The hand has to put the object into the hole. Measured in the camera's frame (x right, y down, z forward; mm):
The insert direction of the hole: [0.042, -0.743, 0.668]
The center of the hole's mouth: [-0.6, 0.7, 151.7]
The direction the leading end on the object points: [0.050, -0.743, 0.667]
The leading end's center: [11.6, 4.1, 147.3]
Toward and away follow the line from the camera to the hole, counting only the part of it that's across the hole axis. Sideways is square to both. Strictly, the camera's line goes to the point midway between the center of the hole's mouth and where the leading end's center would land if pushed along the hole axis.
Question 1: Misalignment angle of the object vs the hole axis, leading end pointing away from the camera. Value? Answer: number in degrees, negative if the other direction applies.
-0.1

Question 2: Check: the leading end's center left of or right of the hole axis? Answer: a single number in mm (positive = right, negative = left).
12.5

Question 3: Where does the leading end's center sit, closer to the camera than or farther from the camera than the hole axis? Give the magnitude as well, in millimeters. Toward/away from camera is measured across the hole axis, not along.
closer, 0.9 mm

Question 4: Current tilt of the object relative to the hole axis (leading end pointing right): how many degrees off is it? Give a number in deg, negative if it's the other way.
0.4
